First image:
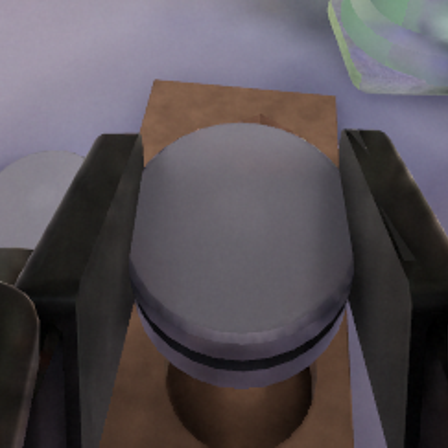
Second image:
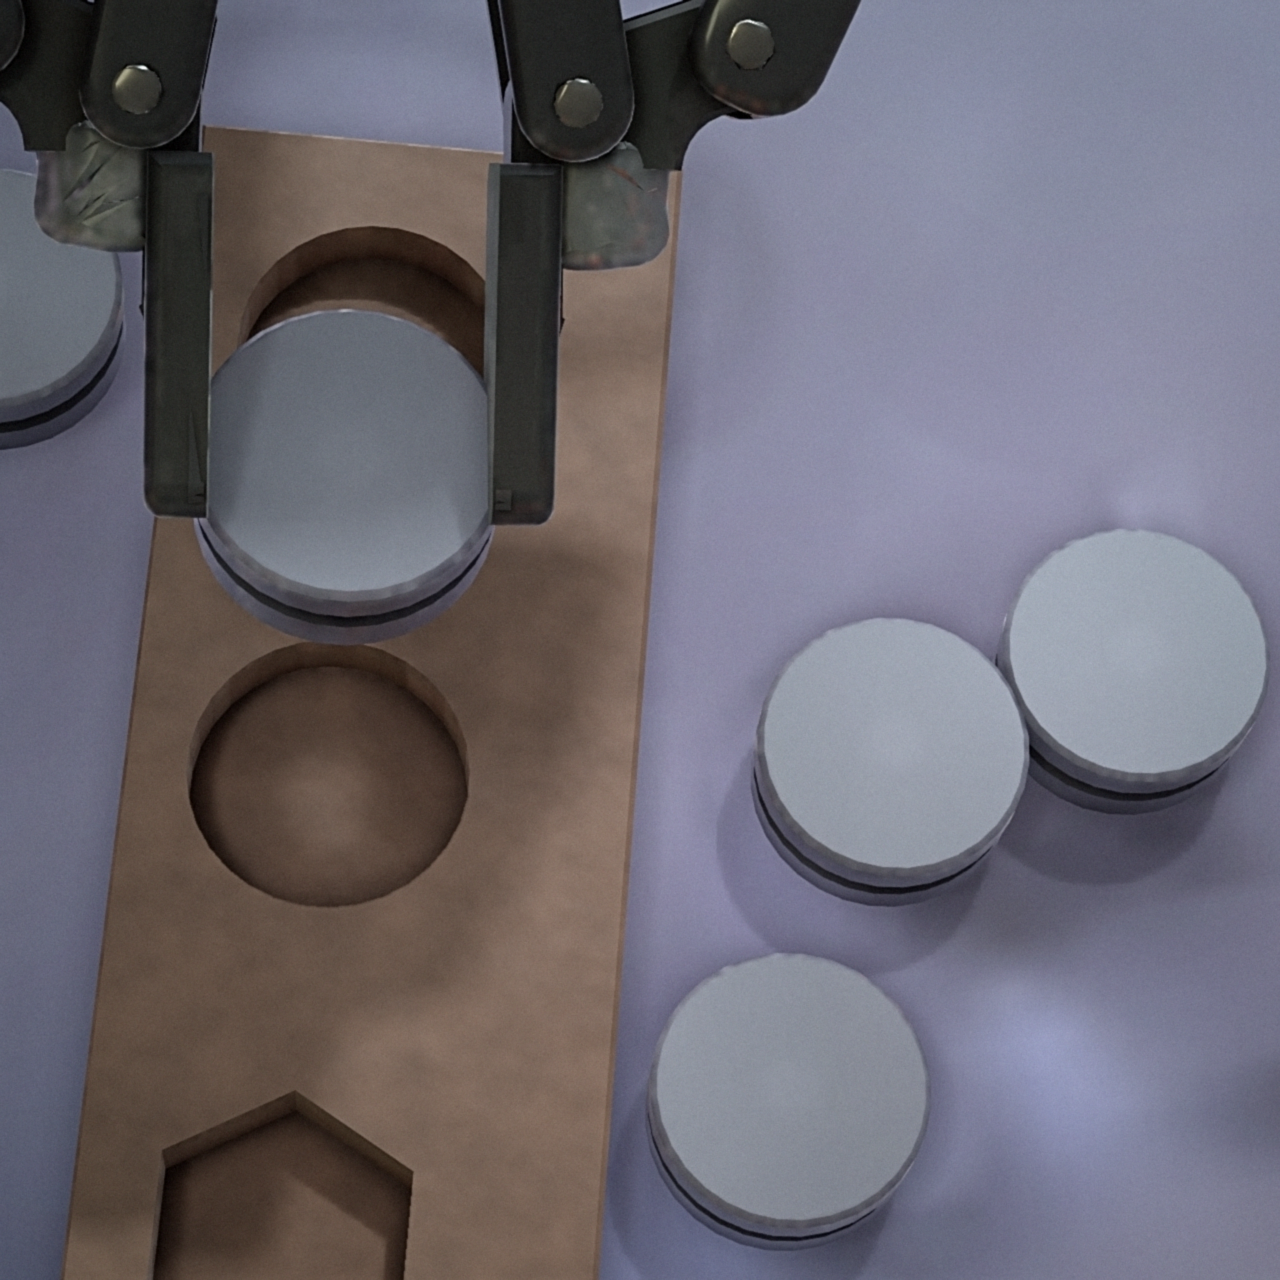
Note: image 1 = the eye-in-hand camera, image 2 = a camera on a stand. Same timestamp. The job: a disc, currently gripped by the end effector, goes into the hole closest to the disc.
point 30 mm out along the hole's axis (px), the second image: [326, 688]
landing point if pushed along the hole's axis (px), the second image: [346, 692]
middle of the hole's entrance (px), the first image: [240, 362]
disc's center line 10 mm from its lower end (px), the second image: [347, 471]
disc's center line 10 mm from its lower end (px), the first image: [240, 235]

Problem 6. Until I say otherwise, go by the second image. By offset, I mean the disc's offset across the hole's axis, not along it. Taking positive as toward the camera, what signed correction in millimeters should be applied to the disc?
+10 mm

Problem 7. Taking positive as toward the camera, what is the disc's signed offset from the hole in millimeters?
-10 mm
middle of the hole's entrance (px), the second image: [328, 772]
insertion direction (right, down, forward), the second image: [-0.06, 0.35, 0.93]
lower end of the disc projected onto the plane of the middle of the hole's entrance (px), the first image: [230, 415]
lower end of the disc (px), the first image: [240, 270]

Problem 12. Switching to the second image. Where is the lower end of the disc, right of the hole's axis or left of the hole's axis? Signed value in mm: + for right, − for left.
2

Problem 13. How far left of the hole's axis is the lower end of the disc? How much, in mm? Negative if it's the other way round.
-2
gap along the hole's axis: 60 mm
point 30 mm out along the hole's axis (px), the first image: [246, 298]
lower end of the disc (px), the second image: [344, 506]

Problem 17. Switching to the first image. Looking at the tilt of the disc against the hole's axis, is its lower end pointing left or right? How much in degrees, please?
2.0 degrees right

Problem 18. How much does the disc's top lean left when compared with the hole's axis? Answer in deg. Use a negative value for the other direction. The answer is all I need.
2.0
